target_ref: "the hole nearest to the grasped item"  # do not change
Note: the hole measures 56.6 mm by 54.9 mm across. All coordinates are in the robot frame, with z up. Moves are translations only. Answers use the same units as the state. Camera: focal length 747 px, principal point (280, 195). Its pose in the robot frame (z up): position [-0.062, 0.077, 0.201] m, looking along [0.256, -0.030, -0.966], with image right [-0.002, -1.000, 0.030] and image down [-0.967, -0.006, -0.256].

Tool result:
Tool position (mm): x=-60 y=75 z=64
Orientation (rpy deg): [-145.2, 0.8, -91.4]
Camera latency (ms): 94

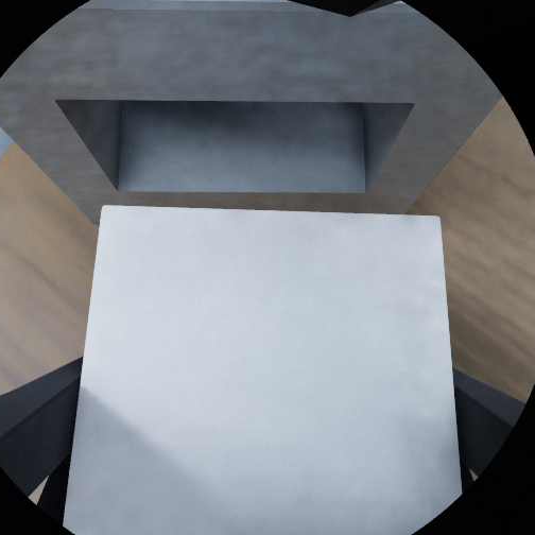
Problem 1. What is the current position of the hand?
x=-60 y=75 z=64

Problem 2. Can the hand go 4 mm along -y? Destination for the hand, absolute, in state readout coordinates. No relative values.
x=-60 y=71 z=64

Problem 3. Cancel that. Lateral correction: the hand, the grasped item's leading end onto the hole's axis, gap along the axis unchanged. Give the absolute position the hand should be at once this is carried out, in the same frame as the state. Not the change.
x=-60 y=80 z=65

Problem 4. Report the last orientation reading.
[-145.2, 0.8, -91.4]
